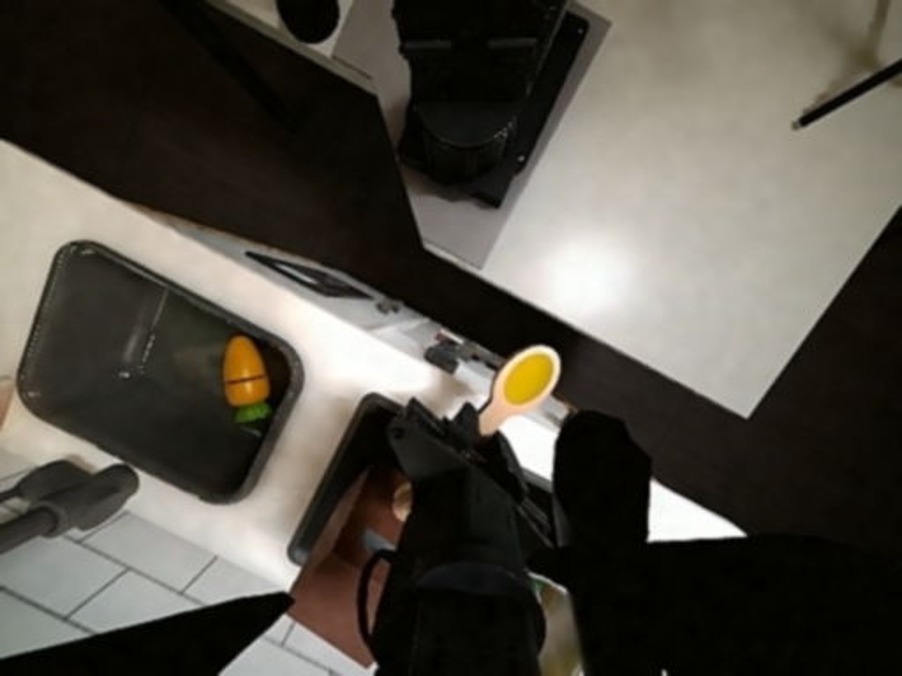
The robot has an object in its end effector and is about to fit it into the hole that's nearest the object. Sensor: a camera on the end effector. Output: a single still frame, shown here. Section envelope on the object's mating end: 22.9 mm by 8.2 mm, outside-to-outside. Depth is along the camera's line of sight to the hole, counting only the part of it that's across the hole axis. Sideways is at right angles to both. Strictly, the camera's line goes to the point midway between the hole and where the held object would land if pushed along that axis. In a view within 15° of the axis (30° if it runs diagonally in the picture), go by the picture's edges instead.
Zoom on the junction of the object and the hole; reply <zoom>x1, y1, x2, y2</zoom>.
<zoom>280, 440, 460, 620</zoom>
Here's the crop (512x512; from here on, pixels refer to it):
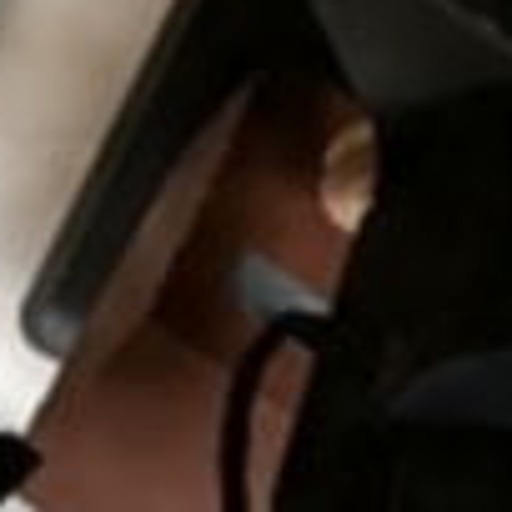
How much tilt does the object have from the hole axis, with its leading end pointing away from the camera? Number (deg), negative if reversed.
-5
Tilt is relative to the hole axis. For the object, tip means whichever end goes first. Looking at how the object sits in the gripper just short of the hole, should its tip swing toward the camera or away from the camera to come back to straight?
Its tip should swing 5° away from the camera.
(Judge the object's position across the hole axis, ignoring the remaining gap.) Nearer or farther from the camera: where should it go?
nearer
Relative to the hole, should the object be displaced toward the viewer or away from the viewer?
Toward the viewer
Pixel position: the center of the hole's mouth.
(288, 307)
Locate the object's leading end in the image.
(339, 212)
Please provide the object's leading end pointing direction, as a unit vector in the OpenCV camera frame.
[-0.67, 0.74, 0.02]
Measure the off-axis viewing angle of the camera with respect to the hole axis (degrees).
47
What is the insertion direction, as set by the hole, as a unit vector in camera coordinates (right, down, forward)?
[-0.65, 0.75, 0.11]
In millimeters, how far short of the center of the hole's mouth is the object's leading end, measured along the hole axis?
17.5 mm
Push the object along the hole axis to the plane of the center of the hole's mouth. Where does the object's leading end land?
(293, 261)
